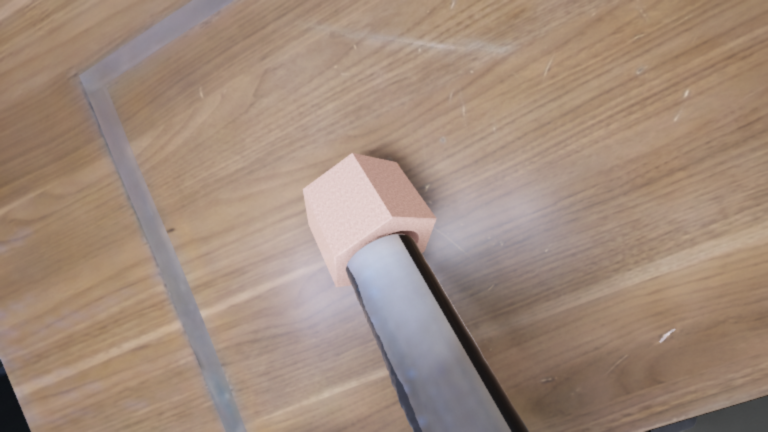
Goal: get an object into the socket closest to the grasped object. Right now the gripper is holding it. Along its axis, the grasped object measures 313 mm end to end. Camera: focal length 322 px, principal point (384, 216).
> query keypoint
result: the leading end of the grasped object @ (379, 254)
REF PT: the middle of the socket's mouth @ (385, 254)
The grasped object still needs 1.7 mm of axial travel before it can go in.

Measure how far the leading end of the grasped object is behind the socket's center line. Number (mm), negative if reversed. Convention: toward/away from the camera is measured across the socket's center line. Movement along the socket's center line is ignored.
-7.1
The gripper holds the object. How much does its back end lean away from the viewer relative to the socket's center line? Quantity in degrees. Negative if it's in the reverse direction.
0
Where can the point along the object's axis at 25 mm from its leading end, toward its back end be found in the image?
(397, 289)
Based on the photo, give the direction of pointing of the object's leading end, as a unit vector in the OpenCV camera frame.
[-0.42, -0.75, 0.51]
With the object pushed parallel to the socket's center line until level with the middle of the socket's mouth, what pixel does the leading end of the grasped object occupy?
(378, 252)
